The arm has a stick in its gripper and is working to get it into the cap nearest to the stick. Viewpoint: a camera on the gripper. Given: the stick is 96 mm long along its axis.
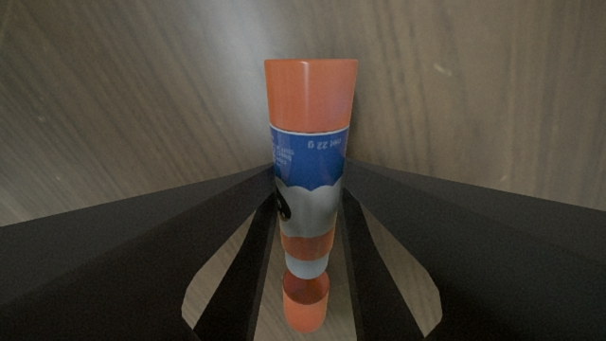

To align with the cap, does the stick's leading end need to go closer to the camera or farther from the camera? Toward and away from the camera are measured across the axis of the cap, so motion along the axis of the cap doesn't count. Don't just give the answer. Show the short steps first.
Leading end at (306, 257), cap at (305, 280)
Gap along the axis ≈ 13.9 mm
Pushed straight in, it lands at (306, 274)
Its miss has a component of 5.3 px farther from the camera
Scale that way ≈ 1.55 px/mm
Offset = 5.3 / 1.55 = 3.4 mm
=> Closer
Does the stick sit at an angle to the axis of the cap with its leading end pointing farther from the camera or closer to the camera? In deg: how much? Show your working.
If it were straight, the stick would be seen about 43° from end-on
It's seen about 32° from end-on
Its rear end leans 43 - 32 = 11° closer to the camera, so its leading end points farther from the camera
=> Farther, 11 degrees
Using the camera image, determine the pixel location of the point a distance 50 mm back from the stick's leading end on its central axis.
(308, 187)
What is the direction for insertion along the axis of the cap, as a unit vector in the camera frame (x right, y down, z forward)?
[-0.02, 0.94, 0.35]
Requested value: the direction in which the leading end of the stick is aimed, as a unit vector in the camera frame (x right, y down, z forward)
[0.00, 0.85, 0.53]
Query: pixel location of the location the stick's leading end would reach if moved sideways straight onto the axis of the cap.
(306, 262)
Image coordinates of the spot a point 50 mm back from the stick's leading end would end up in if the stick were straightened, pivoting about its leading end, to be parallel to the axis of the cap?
(309, 176)
